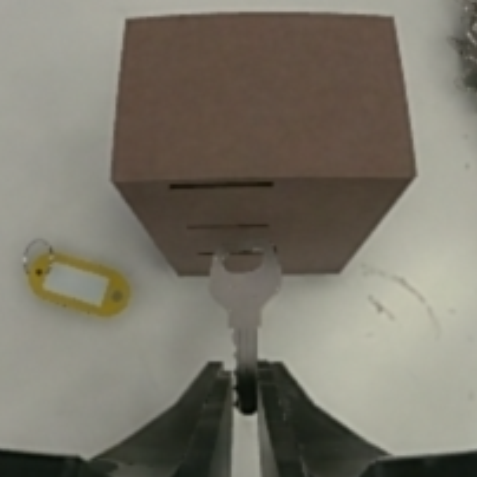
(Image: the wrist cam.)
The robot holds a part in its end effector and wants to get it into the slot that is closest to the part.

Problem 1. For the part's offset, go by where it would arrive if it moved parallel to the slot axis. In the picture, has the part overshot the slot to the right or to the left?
It has overshot to the right.
